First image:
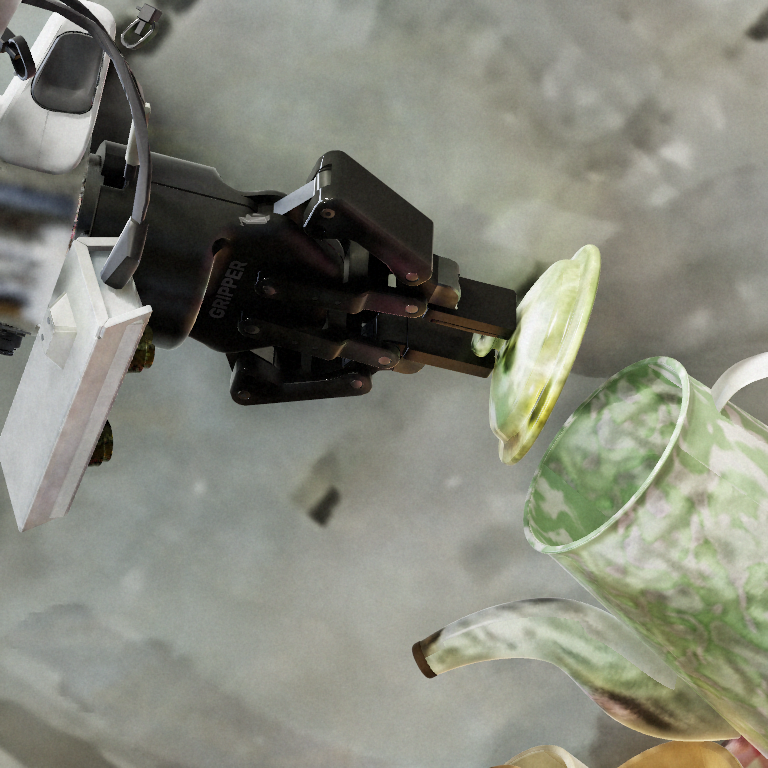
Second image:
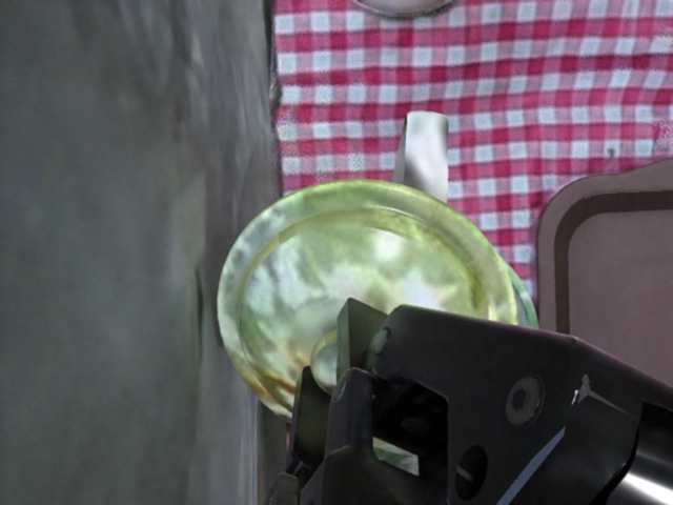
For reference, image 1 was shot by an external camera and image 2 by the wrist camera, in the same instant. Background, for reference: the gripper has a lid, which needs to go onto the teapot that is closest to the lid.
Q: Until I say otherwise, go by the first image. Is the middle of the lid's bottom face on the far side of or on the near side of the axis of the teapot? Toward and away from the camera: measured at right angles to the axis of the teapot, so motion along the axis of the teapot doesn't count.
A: far side

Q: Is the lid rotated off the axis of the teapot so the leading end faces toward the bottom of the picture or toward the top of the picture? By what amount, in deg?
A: up, 16 deg

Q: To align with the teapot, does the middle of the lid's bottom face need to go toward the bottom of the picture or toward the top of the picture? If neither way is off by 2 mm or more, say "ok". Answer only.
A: down

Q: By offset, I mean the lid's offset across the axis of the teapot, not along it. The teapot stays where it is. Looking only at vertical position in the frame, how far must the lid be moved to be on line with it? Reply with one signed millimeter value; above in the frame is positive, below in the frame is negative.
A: -18 mm

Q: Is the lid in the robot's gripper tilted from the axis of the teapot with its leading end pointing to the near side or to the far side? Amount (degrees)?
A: near side, 13 deg

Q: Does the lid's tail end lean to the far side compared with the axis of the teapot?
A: yes
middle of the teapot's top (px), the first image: (603, 452)
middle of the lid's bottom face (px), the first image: (553, 356)
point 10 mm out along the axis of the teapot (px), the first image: (585, 438)
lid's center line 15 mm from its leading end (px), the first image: (519, 343)
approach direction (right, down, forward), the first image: [0.74, 0.57, 0.35]
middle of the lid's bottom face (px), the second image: (362, 320)
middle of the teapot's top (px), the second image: (415, 343)
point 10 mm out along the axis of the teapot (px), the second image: (419, 348)
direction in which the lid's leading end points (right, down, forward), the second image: [0.16, -0.32, 0.93]
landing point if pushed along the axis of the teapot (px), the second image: (359, 308)
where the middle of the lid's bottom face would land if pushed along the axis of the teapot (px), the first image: (615, 405)

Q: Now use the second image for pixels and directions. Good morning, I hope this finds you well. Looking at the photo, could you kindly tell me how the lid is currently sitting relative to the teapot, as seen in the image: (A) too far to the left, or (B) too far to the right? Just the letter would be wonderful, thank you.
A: A

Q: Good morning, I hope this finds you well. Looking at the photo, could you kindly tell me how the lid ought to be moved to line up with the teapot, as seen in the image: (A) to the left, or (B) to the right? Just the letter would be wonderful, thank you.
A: B
